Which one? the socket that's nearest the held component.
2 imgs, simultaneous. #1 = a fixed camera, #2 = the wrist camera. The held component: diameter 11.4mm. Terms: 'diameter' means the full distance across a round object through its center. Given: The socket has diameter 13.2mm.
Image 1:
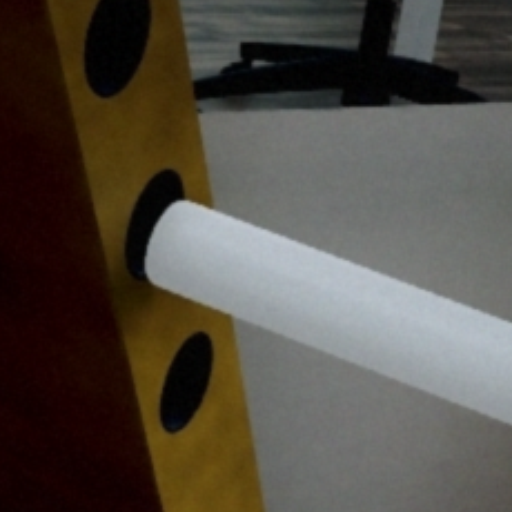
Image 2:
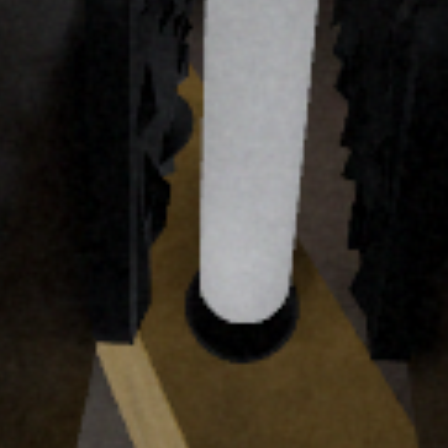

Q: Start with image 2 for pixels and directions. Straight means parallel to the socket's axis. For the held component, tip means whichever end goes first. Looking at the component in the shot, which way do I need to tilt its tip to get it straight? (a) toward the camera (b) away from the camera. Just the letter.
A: b
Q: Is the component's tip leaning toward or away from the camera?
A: It's leaning toward the camera.
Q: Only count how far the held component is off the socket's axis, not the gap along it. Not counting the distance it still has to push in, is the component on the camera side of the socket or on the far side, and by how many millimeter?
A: On the far side, 1.6 mm.
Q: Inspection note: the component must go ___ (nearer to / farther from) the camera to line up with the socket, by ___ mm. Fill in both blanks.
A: Nearer to, 1.6 mm
